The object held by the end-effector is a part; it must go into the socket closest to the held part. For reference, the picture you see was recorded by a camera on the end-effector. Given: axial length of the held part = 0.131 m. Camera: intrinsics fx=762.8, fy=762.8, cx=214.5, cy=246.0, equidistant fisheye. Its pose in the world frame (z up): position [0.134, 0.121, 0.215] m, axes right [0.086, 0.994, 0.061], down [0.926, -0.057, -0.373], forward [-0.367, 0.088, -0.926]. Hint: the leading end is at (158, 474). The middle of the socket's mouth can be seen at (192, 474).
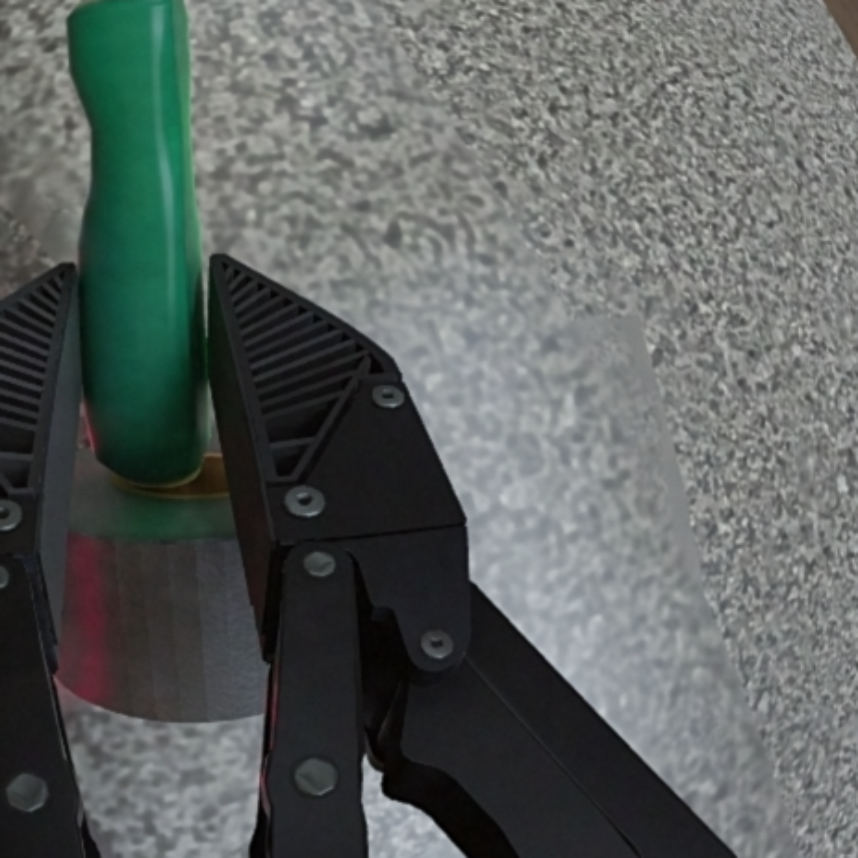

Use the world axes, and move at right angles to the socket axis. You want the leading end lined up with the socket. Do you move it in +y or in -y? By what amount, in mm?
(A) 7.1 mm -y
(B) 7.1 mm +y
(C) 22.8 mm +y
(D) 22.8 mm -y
B

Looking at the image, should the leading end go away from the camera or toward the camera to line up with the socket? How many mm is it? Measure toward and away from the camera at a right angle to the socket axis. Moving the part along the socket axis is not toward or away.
away, 4.4 mm

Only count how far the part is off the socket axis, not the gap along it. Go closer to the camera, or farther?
Farther.

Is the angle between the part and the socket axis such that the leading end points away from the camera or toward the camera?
away

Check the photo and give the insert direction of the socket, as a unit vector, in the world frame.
[0.92, 0.00, -0.39]

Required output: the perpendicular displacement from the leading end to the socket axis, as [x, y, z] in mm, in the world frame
[-1.7, 7.1, -3.9]

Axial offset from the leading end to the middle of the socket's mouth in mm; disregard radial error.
1.8 mm

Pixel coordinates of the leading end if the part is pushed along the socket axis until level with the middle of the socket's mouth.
(159, 482)

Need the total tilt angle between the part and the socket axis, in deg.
13°
